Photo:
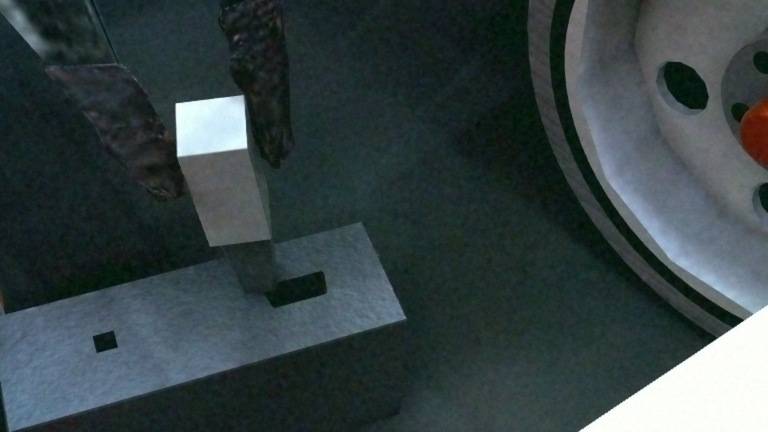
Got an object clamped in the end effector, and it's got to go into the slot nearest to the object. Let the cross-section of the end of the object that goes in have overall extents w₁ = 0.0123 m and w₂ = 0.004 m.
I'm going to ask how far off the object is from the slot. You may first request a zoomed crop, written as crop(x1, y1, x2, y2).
crop(130, 130, 400, 400)
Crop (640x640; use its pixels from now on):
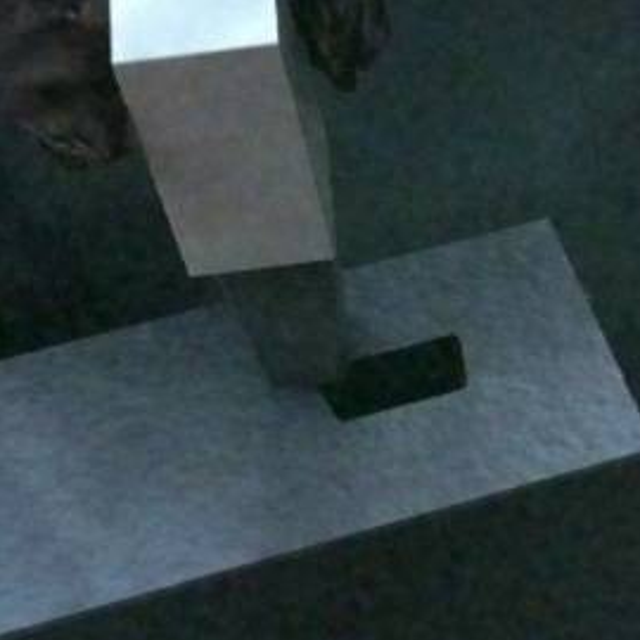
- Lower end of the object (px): (309, 371)
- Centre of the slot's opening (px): (394, 378)
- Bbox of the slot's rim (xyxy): [313, 334, 466, 420]
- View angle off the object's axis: 28 deg
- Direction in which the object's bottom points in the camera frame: [0.04, 0.50, 0.87]
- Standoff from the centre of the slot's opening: 2 mm
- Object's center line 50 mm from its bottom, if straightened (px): (280, 14)
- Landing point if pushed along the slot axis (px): (310, 384)
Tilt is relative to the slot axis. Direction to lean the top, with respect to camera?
Away from the camera.
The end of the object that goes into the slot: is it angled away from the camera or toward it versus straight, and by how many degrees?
Away from the camera, 10°
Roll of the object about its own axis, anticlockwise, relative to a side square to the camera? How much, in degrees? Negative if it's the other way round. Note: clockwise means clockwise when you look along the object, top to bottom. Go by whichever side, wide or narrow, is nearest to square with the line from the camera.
-11
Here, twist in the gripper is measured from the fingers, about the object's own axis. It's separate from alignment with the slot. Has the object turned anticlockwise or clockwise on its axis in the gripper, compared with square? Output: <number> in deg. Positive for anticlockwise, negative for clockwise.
-15
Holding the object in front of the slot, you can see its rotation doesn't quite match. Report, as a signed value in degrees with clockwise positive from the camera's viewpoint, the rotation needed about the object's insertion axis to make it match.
-13 degrees
